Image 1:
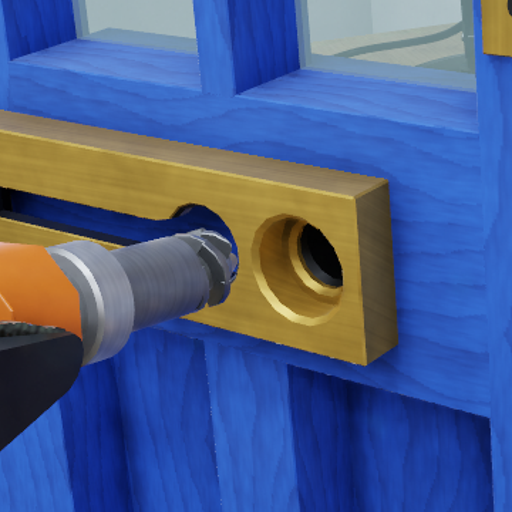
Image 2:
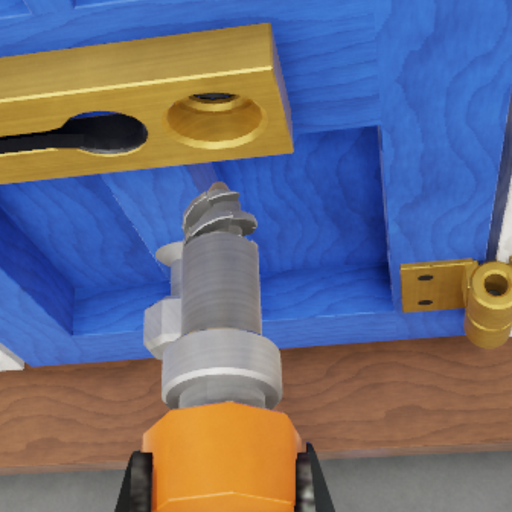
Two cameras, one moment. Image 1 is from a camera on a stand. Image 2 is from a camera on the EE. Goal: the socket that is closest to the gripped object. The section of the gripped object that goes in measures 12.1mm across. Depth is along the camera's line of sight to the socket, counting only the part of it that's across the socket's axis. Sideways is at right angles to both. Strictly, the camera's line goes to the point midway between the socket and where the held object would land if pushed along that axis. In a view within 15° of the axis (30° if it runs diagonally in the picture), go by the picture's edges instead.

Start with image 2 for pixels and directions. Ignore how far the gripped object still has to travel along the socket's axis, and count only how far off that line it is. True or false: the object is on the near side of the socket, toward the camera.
True
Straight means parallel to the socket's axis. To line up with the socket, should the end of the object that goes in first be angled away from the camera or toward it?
toward
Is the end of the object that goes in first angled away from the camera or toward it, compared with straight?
away
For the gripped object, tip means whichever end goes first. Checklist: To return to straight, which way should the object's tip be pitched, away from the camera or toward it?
The tip should be pitched 10° toward the camera.
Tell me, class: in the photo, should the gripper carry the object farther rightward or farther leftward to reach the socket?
It should carry it farther leftward.
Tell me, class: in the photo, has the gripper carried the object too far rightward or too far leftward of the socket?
It has carried it too far rightward.
